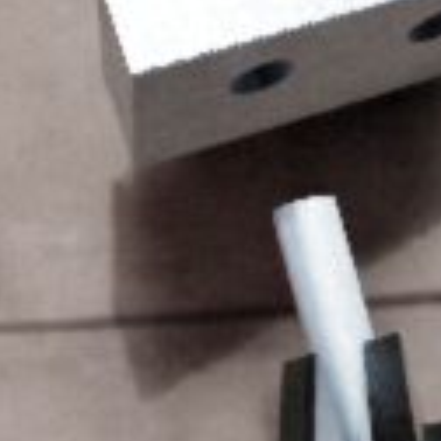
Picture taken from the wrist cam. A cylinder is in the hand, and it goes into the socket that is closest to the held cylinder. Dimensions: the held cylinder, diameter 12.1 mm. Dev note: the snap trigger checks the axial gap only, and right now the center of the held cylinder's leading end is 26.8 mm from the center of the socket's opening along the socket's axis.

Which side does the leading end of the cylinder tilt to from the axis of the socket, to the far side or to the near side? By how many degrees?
near side, 2°
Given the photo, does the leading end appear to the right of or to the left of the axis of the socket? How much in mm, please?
left, 1.6 mm
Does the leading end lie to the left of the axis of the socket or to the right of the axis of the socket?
left
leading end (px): [303, 205]
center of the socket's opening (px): [262, 77]
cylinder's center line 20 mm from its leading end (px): [331, 306]
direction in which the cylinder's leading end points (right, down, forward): [-0.25, -0.93, 0.28]
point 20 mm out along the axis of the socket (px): [298, 169]
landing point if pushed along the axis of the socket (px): [255, 80]
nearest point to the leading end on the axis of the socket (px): [310, 202]
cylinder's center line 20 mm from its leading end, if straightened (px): [341, 303]
